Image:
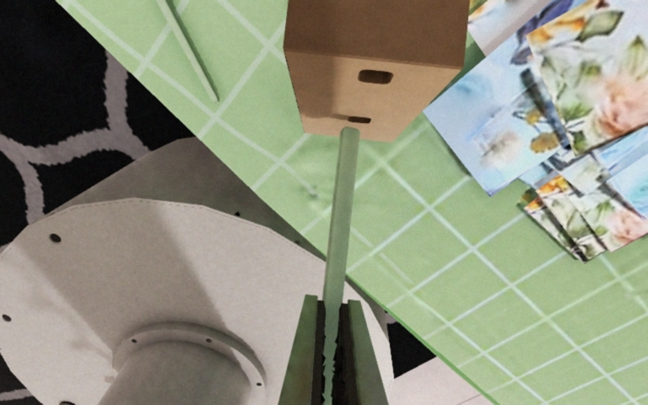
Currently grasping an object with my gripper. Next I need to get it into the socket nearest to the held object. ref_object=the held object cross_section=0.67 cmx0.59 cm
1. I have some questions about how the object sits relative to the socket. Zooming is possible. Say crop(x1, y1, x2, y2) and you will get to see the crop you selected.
crop(270, 60, 420, 210)
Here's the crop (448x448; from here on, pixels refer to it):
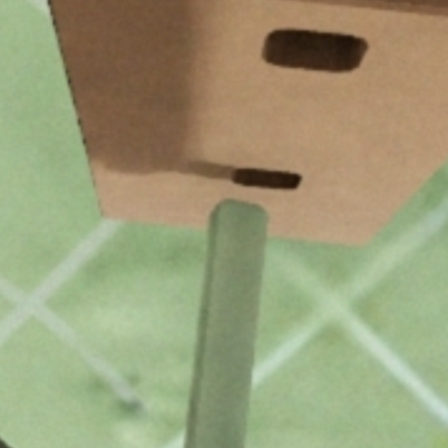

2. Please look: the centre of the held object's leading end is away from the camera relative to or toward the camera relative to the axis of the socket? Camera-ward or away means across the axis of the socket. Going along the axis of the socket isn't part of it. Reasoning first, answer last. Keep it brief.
Leading end at [238, 209], socket at [266, 179]
Gap along the axis ≈ 4.4 mm
Pushed straight in, it lands at [242, 173]
Its miss has a component of 4.0 px toward the camera
Scale that way ≈ 2.41 px/mm
Offset = 4.0 / 2.41 = 1.7 mm
Answer: toward

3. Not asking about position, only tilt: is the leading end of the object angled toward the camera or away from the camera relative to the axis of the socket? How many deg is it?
11 deg away

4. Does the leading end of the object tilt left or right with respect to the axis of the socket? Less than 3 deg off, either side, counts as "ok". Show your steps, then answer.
Leading end at [238, 209]
20 mm back along its center line: [222, 367]
If it were straight, that would be at [221, 373]
The difference has a component of 0.8 px right
At about 8.46 px/mm, that's 0.8 / 8.46 = 0.1 mm
Its tail end leans asin(0.1 / 20) = 0° that way
Answer: ok

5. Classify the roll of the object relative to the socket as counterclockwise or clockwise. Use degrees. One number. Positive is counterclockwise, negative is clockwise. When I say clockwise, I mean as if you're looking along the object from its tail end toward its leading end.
-12

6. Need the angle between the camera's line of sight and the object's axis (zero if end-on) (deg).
65

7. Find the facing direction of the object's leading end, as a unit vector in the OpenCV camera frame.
[0.11, -0.97, 0.22]

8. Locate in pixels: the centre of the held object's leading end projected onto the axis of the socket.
[262, 214]
